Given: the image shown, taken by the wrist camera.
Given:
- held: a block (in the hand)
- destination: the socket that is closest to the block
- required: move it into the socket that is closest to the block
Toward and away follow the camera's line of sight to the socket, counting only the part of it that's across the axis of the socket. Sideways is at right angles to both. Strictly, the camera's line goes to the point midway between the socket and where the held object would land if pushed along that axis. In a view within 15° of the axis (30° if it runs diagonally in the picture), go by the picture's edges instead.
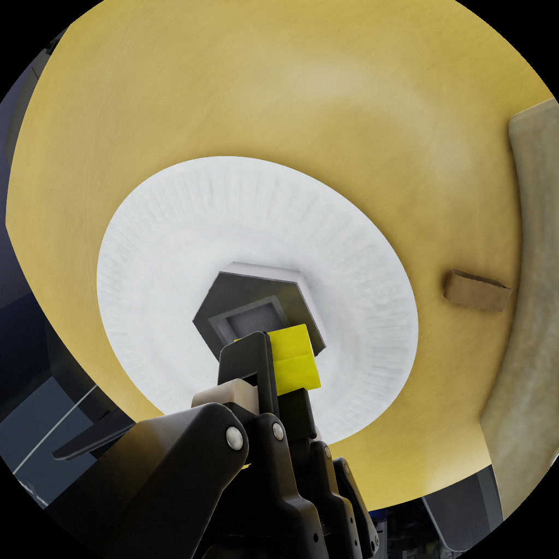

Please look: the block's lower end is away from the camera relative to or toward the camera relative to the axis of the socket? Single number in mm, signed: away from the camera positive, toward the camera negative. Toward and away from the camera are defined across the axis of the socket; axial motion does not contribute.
-6

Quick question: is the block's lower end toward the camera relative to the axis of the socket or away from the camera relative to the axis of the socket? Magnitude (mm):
Toward, 6 mm

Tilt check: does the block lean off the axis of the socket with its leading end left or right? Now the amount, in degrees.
Left, 18°

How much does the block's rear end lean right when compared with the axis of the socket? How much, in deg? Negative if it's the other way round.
18

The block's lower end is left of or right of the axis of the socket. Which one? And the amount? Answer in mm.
Right, 13 mm

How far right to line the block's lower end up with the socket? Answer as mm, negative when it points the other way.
-13

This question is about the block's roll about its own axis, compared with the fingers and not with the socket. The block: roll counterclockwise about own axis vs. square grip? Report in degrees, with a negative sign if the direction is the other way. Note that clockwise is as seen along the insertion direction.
-15

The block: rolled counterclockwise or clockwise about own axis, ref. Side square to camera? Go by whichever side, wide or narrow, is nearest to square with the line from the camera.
Counterclockwise

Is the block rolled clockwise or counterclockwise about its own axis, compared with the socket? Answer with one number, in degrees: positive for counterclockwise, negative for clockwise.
-11

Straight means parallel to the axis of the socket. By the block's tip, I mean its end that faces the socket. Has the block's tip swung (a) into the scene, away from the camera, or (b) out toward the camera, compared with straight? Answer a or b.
b

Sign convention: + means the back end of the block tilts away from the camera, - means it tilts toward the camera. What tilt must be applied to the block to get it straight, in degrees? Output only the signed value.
-6

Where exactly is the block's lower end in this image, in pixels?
[276, 350]

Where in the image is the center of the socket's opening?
[254, 335]

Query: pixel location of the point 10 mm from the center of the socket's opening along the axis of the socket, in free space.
[248, 346]

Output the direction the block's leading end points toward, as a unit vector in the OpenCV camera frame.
[-0.06, -0.52, 0.85]

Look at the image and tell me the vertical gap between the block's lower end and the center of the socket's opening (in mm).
11 mm

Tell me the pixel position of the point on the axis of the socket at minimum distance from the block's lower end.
[247, 347]

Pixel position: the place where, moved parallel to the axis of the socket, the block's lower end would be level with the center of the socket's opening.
[281, 337]

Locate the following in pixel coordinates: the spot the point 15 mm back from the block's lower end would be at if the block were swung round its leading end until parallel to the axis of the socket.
[269, 372]
